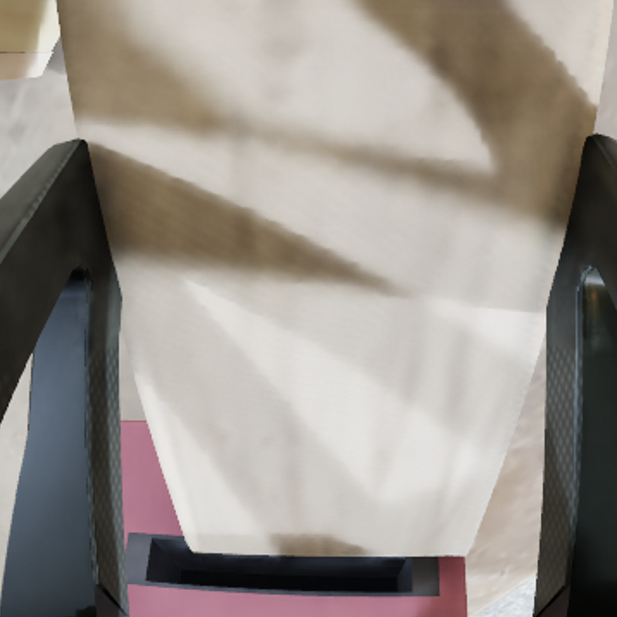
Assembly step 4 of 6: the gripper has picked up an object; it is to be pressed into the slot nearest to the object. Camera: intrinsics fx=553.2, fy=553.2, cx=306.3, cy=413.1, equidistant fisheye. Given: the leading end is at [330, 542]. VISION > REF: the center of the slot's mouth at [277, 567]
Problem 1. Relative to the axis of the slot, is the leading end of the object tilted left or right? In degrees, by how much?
left, 4 deg
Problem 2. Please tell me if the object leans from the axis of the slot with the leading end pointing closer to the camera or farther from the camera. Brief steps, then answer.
Leading end at [330, 542]
50 mm back along its center line: [334, 337]
If it were straight, that would be at [329, 418]
The difference has a component of 87.7 px farther from the camera
At about 6.45 px/mm, that's 87.7 / 6.45 = 13.6 mm
Its back end leans asin(13.6 / 50) = 16° that way, so its leading end points closer to the camera
=> closer
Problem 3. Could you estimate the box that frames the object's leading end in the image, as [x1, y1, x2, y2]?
[192, 524, 467, 556]
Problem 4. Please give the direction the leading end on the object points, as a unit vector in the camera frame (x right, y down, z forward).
[0.02, 0.73, 0.68]
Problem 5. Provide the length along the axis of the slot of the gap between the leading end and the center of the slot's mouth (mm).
12.1 mm
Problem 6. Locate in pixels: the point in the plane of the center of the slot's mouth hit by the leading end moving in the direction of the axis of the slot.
[330, 558]
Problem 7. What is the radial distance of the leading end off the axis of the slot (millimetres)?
11.9 mm
